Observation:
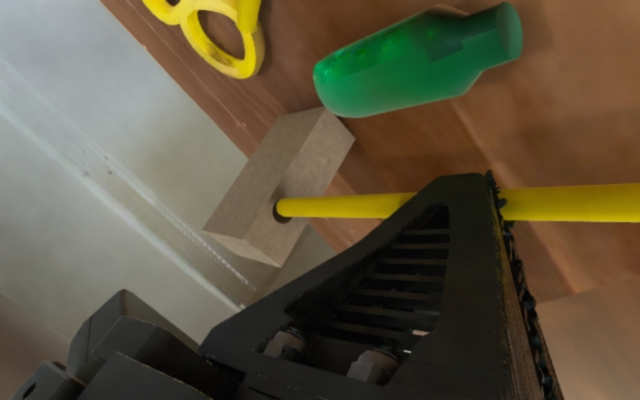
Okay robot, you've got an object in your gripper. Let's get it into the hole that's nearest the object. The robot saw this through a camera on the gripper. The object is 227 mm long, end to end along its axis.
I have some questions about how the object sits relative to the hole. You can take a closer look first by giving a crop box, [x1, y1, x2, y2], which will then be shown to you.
[240, 150, 340, 250]
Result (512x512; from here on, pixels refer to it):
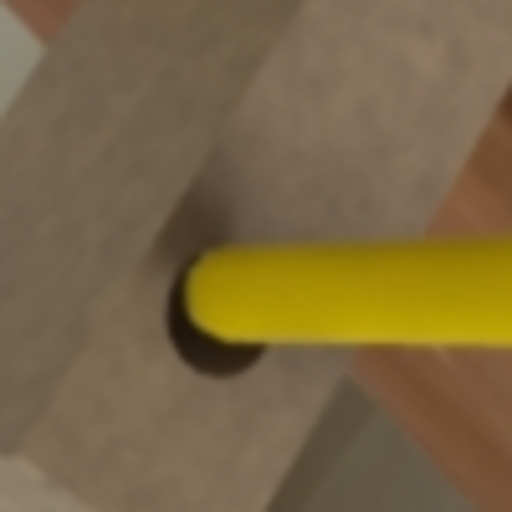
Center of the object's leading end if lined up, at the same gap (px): (230, 314)
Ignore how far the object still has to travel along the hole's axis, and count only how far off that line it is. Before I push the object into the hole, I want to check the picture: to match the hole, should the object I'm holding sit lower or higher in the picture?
lower
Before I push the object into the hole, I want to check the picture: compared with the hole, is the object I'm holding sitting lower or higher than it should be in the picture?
higher
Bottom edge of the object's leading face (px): (209, 335)
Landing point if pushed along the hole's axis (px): (202, 292)
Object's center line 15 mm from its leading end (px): (323, 293)
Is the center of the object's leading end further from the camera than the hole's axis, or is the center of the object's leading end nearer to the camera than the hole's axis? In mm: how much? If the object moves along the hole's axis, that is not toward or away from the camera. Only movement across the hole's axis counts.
2.1 mm nearer
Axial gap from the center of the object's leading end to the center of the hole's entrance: 1.4 mm
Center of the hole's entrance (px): (221, 313)
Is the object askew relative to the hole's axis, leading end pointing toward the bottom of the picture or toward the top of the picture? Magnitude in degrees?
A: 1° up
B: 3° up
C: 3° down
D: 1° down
C
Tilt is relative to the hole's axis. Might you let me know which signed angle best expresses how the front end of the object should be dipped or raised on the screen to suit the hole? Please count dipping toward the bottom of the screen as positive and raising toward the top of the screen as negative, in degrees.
-3°
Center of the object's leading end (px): (212, 293)
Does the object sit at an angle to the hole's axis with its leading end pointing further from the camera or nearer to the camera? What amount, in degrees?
3° nearer
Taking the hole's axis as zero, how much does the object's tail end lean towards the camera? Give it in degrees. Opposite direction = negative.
-3
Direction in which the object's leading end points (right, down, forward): [-0.66, 0.01, 0.75]
